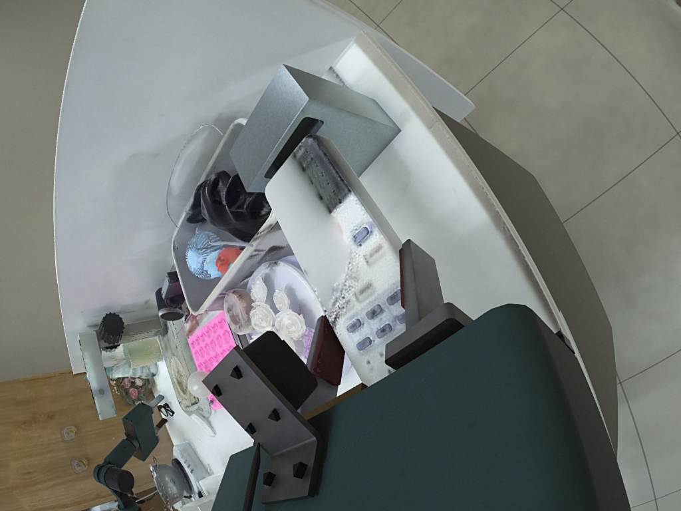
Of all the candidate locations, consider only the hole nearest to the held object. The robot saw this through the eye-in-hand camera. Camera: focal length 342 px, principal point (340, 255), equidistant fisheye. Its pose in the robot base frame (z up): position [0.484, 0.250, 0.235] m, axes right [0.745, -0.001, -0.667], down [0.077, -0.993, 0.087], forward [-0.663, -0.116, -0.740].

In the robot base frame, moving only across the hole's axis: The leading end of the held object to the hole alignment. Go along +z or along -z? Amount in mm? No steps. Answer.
-z, 9 mm

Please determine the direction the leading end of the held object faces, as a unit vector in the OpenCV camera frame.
[-0.47, -0.81, 0.33]

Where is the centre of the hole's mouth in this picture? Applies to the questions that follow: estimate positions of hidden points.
(292, 150)

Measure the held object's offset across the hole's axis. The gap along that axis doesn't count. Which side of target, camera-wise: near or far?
Near.

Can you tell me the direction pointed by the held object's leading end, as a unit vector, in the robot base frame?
[-0.64, 0.77, 0.00]

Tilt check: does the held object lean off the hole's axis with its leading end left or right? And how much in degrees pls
0°

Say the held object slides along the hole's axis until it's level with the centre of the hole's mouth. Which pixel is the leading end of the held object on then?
(283, 145)

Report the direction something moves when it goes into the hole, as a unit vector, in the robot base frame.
[-0.63, 0.78, 0.00]

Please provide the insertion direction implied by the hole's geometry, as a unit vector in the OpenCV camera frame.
[-0.47, -0.82, 0.33]

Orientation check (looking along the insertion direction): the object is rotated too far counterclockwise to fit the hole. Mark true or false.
False

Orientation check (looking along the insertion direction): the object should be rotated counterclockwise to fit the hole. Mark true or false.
True

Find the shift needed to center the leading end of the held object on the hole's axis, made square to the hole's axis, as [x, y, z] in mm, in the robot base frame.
[-1.8, -1.5, -9.4]

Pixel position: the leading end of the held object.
(293, 162)

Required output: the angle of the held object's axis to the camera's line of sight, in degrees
53°

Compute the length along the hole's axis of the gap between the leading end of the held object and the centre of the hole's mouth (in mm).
16 mm
